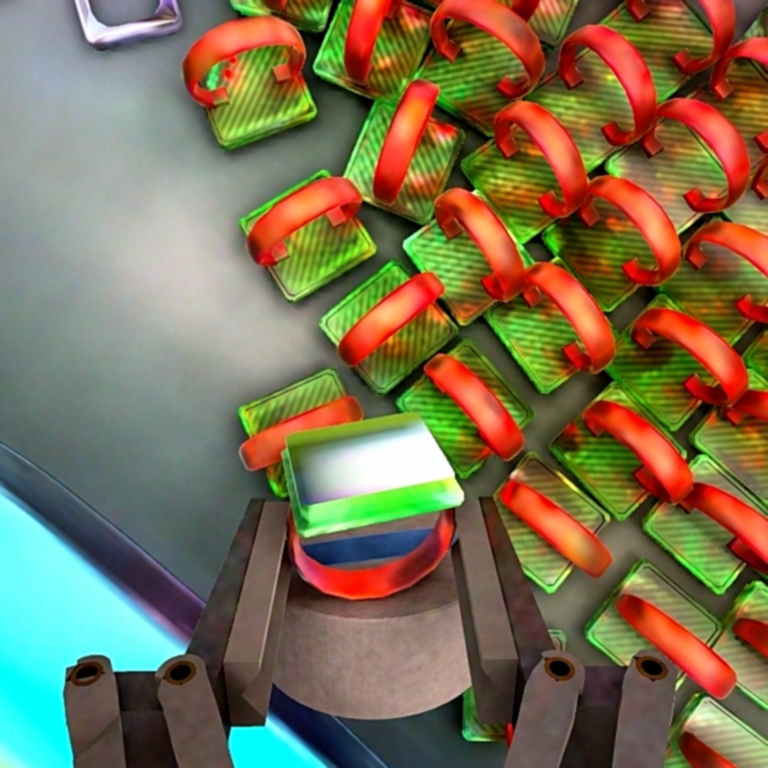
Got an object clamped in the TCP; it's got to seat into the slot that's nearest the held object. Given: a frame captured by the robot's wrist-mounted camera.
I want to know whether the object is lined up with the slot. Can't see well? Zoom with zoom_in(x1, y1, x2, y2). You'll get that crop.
zoom_in(150, 330, 510, 690)
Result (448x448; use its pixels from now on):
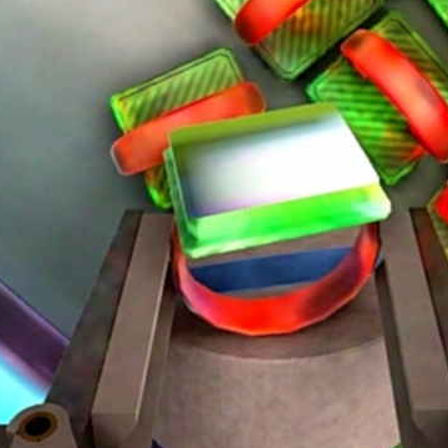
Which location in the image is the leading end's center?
x=283, y=319
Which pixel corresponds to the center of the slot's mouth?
x=278, y=269
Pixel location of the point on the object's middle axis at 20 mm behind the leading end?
x=277, y=254
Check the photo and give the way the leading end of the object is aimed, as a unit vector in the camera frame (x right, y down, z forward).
[0.07, 0.90, 0.44]
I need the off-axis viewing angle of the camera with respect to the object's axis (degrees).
48
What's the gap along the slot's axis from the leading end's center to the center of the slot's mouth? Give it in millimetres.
1 mm
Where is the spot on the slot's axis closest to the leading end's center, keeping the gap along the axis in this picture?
x=278, y=266
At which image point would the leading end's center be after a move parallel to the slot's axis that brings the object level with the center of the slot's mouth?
x=283, y=323
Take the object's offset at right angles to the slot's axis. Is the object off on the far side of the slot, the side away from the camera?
No
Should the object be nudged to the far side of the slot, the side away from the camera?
Yes
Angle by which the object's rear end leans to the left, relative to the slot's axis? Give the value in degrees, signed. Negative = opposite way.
4
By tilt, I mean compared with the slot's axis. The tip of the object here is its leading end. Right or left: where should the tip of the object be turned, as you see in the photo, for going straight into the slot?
left
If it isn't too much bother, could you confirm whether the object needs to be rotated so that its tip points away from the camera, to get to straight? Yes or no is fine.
No
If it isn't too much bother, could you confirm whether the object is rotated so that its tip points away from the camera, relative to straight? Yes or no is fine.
Yes
